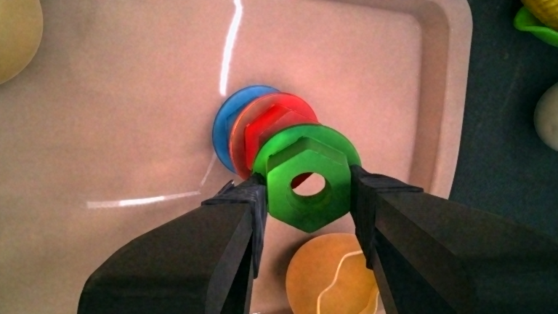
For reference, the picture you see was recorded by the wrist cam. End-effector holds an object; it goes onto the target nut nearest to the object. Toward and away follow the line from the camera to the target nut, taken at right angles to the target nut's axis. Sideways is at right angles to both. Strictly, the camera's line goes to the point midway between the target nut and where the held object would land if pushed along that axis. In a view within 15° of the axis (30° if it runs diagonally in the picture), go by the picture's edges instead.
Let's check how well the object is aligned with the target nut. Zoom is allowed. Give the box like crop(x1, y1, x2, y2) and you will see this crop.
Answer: crop(220, 80, 410, 270)
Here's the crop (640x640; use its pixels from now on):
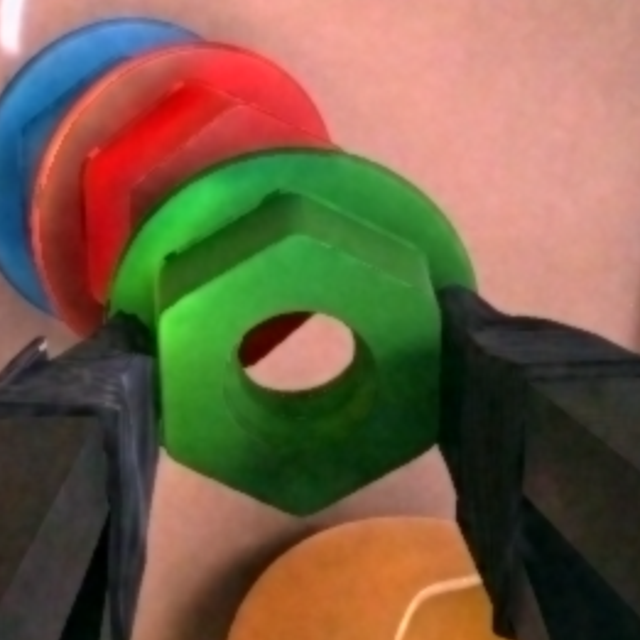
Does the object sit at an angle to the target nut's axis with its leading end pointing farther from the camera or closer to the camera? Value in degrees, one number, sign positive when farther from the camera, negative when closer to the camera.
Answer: 20
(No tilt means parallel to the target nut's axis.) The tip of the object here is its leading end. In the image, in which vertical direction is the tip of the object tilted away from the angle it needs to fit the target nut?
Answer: Up
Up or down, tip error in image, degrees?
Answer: Up 18°
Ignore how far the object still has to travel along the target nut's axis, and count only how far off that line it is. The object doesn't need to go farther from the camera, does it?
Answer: No, it doesn't.
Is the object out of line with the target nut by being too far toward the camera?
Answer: No
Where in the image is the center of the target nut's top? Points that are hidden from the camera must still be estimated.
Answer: [245, 241]
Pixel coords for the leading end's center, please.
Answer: [291, 320]
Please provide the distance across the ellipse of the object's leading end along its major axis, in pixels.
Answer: 373
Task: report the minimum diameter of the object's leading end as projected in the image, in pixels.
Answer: 339
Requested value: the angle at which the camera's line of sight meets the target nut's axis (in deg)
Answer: 33
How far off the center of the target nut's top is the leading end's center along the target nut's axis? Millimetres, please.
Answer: 8.4 mm
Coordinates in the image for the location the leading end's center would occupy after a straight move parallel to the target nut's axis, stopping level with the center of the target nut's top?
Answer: [248, 293]
